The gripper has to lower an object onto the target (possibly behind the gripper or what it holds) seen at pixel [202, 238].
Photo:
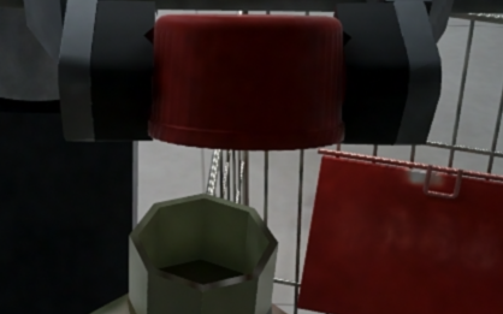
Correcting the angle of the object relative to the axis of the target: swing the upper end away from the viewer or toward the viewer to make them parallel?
toward

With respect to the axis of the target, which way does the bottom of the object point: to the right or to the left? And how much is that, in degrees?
right, 3°

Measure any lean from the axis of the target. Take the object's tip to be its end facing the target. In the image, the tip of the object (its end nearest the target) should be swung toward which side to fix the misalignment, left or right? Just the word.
left

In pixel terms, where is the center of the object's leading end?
[244, 135]

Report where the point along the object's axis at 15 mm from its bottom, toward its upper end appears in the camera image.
[247, 41]

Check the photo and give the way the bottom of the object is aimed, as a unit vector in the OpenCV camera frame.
[-0.01, 0.99, 0.13]

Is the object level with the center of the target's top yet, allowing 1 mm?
no

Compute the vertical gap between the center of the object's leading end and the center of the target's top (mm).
21 mm

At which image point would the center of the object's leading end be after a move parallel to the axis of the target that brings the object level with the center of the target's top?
[236, 238]

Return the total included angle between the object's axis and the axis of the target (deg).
26°
